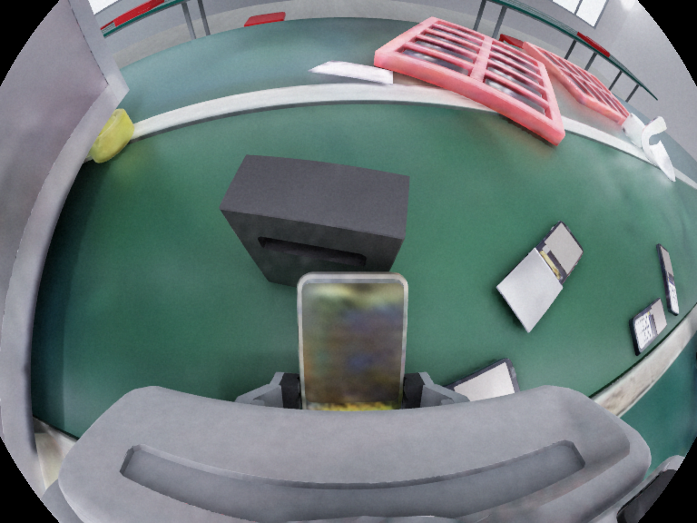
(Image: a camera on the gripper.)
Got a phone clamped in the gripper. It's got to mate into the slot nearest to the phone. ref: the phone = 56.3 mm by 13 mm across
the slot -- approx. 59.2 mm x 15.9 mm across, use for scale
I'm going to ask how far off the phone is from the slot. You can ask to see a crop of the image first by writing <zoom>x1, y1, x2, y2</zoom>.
<zoom>200, 210, 510, 520</zoom>
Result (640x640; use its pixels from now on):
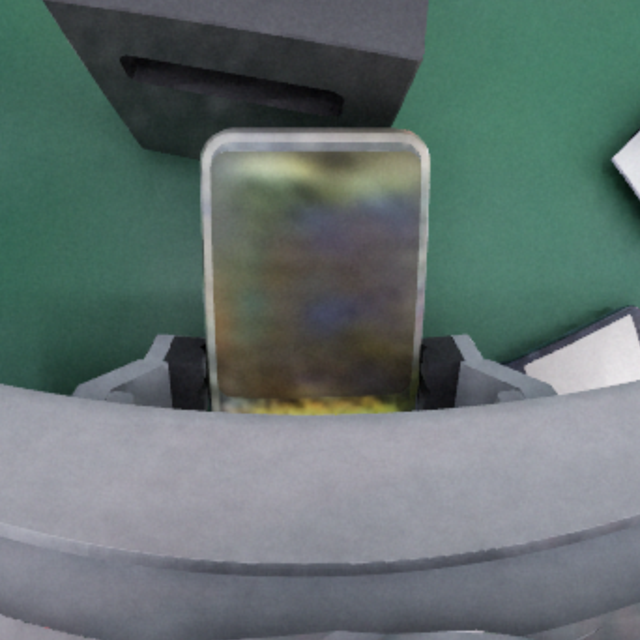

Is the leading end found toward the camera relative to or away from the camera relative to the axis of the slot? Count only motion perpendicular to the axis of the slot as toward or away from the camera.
Toward

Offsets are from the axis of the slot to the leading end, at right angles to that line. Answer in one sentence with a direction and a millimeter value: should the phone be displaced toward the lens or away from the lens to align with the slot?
It should be displaced 3.6 mm away from the lens.
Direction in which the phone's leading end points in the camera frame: [0.00, -1.00, -0.01]

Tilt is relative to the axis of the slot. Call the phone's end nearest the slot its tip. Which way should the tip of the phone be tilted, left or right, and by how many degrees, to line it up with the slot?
Right, 13 degrees

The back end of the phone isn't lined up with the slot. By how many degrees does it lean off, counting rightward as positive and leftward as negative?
+13°
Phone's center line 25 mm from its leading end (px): (315, 228)

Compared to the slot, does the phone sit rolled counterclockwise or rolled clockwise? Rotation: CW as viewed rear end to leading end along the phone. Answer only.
Clockwise
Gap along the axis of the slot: 7.4 mm
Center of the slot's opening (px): (229, 86)
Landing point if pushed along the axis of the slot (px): (320, 101)
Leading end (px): (315, 128)

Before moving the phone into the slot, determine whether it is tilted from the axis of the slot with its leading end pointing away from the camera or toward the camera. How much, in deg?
Toward, 23°
